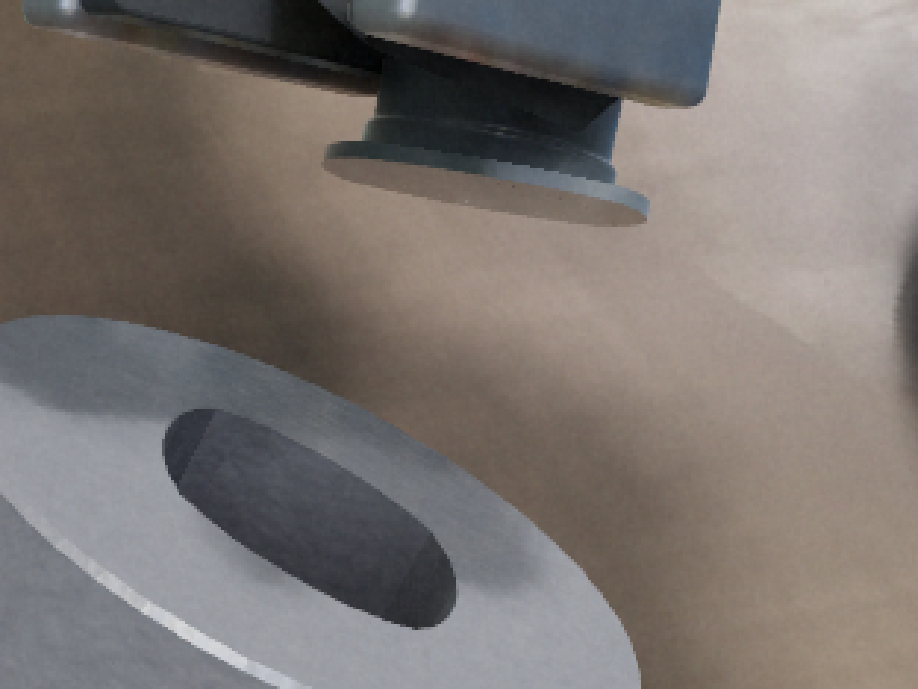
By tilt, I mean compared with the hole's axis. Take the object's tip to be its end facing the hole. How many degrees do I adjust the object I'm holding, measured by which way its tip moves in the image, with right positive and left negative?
-17°
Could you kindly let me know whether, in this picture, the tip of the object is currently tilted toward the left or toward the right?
The tip is tilted toward the right.
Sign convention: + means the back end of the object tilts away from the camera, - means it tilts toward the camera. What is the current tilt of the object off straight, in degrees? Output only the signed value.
+18
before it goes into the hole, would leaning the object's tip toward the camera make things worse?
yes
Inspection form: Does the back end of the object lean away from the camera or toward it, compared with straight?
The back end leans 18° away from the camera.
